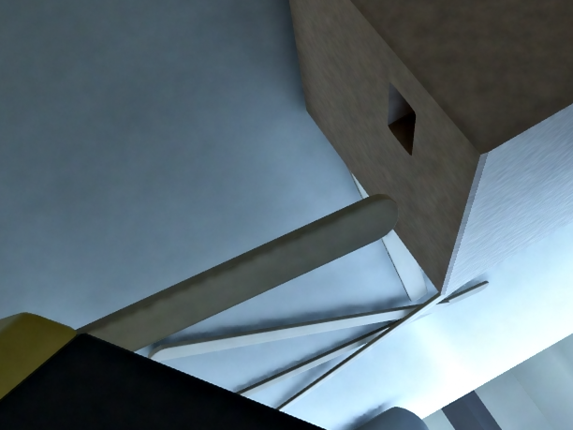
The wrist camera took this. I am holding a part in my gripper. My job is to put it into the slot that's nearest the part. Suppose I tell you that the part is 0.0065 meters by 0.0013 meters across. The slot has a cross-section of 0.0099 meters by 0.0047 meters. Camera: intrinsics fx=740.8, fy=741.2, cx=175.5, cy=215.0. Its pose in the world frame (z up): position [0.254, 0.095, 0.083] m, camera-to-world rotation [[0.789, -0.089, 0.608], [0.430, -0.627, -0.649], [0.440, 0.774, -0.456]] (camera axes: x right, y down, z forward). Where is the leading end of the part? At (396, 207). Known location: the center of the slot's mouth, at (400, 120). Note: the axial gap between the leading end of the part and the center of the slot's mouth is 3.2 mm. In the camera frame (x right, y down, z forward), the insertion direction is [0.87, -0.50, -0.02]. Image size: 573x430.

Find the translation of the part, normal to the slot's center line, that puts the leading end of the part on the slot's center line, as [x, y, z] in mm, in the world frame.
[-7.4, 7.6, -4.5]
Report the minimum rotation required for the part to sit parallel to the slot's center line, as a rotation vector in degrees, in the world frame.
[-2, 2, 7]
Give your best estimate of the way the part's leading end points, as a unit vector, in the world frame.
[0.79, 0.61, 0.06]
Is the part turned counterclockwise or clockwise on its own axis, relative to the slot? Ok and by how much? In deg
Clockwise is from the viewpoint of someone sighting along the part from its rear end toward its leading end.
22 degrees counterclockwise
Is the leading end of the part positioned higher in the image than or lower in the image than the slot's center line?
Lower
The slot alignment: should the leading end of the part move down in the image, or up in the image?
Up
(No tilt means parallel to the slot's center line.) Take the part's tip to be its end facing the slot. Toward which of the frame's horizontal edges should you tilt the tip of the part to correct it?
Toward the top edge
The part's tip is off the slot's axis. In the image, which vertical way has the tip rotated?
Down
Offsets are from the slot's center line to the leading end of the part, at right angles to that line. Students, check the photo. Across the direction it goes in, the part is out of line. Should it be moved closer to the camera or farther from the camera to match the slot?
Closer
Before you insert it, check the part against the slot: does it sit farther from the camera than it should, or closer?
Farther
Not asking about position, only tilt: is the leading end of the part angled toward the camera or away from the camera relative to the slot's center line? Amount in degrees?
5 degrees away
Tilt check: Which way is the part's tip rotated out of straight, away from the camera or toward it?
The tip is rotated 5° away from the camera.
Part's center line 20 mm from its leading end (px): (241, 278)
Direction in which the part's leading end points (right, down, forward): [0.91, -0.41, 0.06]
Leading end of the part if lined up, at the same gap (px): (374, 135)
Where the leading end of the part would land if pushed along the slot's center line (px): (420, 194)
